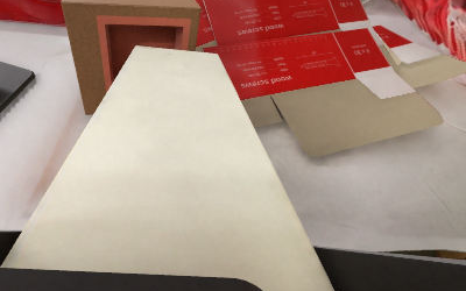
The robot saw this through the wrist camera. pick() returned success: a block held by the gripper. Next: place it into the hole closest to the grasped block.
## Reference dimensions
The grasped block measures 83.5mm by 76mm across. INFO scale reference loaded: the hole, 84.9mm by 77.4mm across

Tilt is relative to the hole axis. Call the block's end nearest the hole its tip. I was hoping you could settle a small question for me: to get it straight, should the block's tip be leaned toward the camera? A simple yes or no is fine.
Yes
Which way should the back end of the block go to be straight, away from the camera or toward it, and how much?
Away from the camera, 11.2 degrees.
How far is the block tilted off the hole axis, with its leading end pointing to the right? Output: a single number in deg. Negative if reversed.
8.0
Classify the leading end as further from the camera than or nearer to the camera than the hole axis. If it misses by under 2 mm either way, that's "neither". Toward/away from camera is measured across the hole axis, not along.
Further
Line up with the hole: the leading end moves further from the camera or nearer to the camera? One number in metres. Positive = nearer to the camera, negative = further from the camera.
0.011
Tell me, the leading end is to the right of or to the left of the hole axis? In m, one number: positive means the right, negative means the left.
0.023
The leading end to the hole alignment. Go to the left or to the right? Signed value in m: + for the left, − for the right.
0.023
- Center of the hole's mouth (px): (145, 65)
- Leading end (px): (173, 91)
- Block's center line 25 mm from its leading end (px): (172, 102)
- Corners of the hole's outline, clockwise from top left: (104, 23), (183, 26), (176, 96), (113, 97)
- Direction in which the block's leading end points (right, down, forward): [0.01, -0.55, 0.83]
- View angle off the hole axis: 27.0 degrees
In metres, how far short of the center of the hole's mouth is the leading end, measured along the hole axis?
Unclear from this far: roughly 0.034 to 0.063 m. A closer look would help.
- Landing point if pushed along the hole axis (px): (167, 69)
